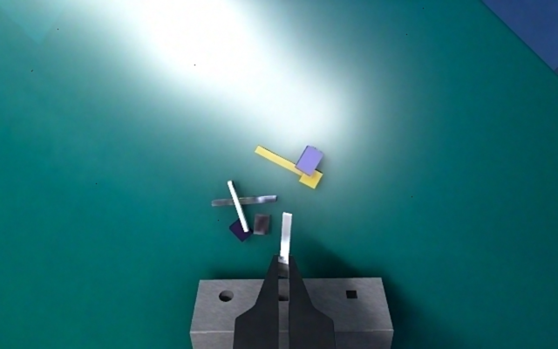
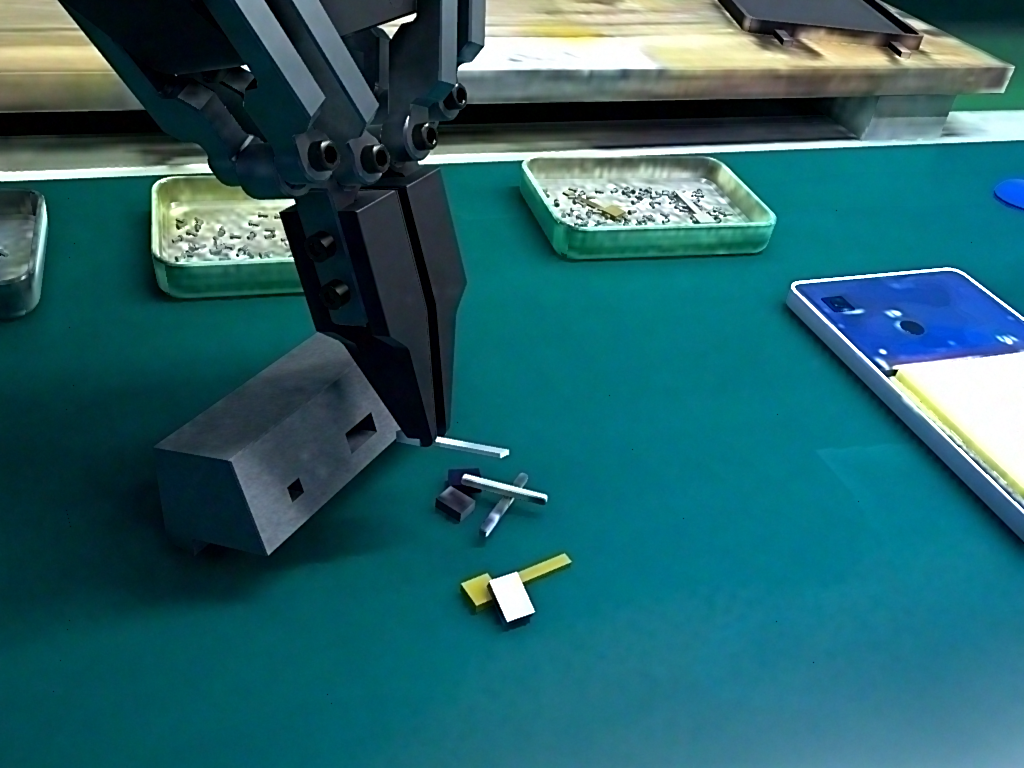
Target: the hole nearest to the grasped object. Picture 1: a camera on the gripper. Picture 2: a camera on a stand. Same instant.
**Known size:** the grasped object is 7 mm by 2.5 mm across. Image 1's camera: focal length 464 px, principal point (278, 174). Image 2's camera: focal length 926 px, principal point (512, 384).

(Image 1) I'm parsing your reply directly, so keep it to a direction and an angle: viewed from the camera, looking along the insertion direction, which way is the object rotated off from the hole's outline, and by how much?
clockwise 16°

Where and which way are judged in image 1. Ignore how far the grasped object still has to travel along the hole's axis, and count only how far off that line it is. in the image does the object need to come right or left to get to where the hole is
right

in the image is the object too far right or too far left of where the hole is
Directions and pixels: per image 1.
too far left

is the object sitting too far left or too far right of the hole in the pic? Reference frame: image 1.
too far left

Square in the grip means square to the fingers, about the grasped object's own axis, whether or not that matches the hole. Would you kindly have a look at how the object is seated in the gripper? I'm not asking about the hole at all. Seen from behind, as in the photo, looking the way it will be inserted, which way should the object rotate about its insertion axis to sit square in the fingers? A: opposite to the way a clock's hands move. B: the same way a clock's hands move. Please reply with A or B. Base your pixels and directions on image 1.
A

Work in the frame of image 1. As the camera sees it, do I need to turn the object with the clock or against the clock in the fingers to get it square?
against

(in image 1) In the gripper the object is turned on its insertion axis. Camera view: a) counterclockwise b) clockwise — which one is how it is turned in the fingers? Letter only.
b

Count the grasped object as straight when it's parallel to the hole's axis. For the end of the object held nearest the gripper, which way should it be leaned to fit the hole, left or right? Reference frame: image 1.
left

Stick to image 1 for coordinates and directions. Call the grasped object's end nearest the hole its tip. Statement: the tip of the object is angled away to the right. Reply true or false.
false
